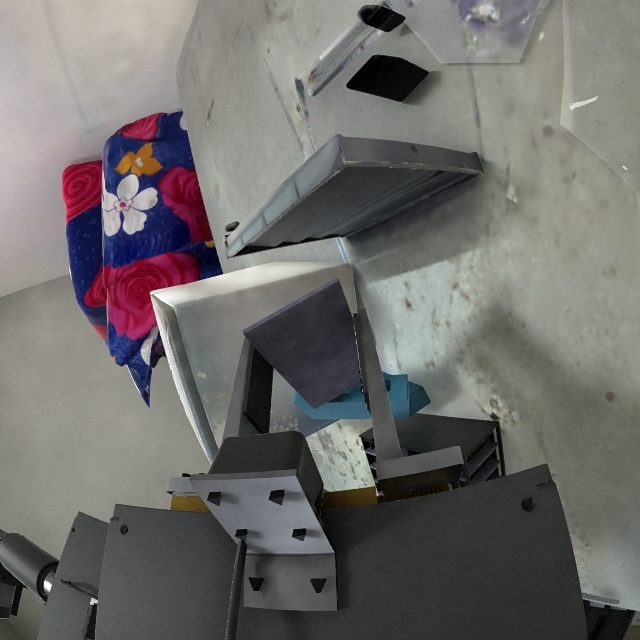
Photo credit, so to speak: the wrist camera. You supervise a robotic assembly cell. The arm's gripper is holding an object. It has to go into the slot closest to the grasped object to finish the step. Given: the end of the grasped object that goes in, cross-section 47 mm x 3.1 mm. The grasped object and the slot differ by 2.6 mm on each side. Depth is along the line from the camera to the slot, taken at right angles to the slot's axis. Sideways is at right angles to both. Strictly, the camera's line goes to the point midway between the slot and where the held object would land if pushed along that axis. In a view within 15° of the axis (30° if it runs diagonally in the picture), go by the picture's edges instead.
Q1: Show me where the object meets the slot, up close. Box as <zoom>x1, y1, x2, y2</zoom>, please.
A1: <zoom>230, 280, 410, 460</zoom>
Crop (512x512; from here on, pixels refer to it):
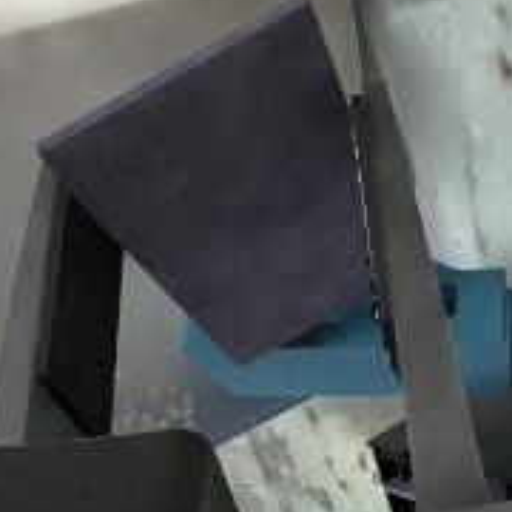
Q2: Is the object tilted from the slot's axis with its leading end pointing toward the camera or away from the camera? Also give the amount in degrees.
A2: toward, 1°
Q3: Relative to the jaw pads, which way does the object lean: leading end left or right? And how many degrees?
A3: 0°
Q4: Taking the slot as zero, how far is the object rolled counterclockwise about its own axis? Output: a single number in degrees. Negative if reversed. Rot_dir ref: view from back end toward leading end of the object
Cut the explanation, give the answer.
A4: 30
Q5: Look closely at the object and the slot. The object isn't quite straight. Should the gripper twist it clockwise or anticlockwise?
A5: clockwise
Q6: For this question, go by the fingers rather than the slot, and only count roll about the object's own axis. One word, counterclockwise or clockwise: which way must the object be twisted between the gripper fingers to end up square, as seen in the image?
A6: clockwise
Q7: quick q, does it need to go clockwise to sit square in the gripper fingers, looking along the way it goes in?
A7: yes
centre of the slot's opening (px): x=350, y=304
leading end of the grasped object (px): x=320, y=319
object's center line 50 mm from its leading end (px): x=268, y=234
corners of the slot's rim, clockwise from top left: x=248, y=291, x=456, y=284, x=457, y=316, x=246, y=322
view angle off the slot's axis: 22°
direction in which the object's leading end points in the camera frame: [0.26, 0.52, 0.81]
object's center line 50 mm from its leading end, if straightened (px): x=269, y=238
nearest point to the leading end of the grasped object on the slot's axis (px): x=349, y=302
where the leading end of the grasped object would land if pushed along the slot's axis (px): x=321, y=321
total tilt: 1°
